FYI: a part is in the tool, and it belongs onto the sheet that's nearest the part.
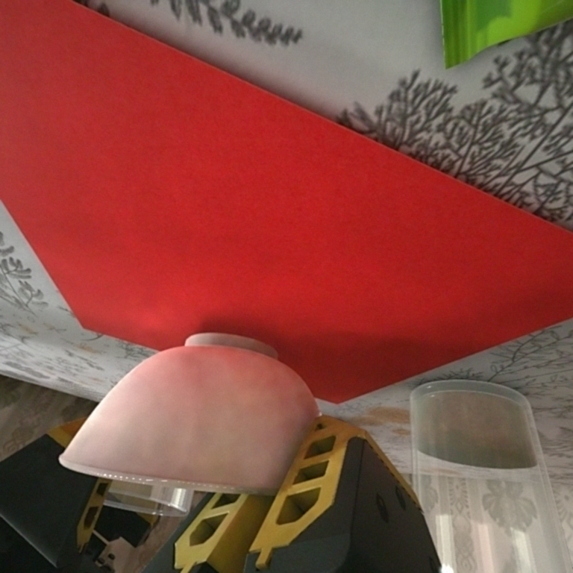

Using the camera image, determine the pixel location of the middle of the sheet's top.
(245, 315)

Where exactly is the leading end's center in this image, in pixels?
(232, 348)

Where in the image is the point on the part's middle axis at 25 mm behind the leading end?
(223, 396)

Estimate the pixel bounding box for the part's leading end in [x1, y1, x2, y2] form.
[186, 332, 278, 361]

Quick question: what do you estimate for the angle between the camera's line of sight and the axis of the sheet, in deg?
63.3°

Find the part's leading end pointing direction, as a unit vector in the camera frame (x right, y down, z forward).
[0.10, -0.88, 0.47]

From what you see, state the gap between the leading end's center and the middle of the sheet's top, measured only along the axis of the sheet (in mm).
6.3 mm

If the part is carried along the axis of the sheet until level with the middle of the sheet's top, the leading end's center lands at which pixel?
(236, 338)

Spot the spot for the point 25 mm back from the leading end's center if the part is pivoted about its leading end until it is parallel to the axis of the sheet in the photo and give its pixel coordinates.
(218, 394)

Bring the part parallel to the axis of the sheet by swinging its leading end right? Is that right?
Yes

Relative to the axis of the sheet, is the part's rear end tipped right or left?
Right

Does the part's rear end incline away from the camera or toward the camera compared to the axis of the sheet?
Away

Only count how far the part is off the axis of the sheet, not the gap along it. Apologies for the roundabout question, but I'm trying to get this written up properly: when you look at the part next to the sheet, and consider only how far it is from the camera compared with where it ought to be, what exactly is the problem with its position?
It's too far from the camera

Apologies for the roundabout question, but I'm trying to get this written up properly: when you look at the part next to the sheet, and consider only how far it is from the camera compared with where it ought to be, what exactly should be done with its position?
Move it closer to the camera

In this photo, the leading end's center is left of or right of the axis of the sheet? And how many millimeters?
Left, 1.1 mm

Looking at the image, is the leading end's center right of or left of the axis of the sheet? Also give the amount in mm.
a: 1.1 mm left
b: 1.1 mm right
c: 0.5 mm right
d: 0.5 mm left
a
